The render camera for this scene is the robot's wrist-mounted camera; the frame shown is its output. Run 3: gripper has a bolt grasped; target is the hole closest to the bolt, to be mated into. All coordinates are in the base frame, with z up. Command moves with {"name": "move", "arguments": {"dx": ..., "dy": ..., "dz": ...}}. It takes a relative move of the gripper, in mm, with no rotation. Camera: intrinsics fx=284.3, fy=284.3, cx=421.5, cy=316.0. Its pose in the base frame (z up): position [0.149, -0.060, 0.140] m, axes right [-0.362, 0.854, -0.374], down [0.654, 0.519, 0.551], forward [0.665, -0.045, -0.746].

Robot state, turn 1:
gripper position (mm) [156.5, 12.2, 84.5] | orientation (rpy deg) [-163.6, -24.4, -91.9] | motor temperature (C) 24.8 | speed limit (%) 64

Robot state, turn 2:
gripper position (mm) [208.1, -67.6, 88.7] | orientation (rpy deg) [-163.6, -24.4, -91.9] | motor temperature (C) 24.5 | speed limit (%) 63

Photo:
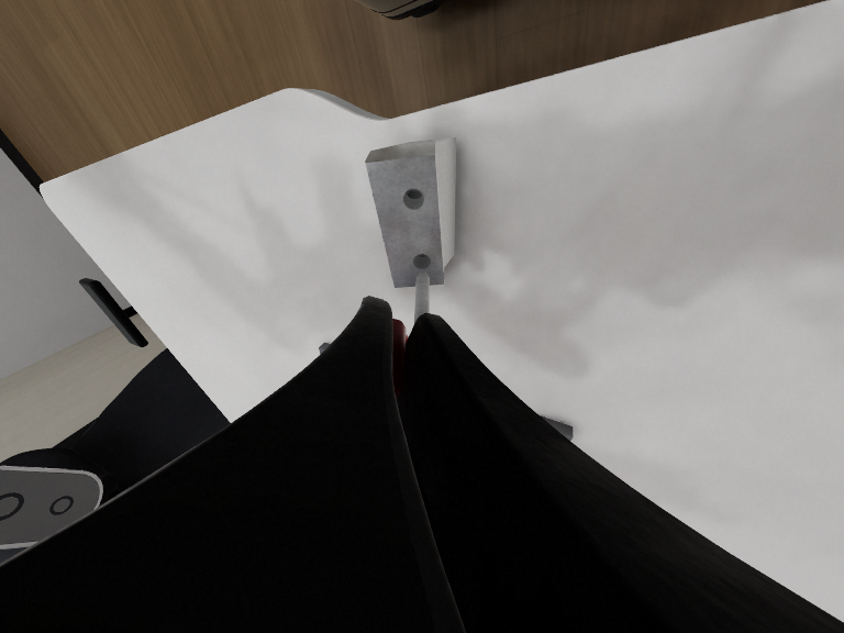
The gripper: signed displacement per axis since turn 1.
[51.6, -79.8, 4.2]

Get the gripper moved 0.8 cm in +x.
{"name": "move", "arguments": {"dx": 8.0, "dy": 0.0, "dz": 0.0}}
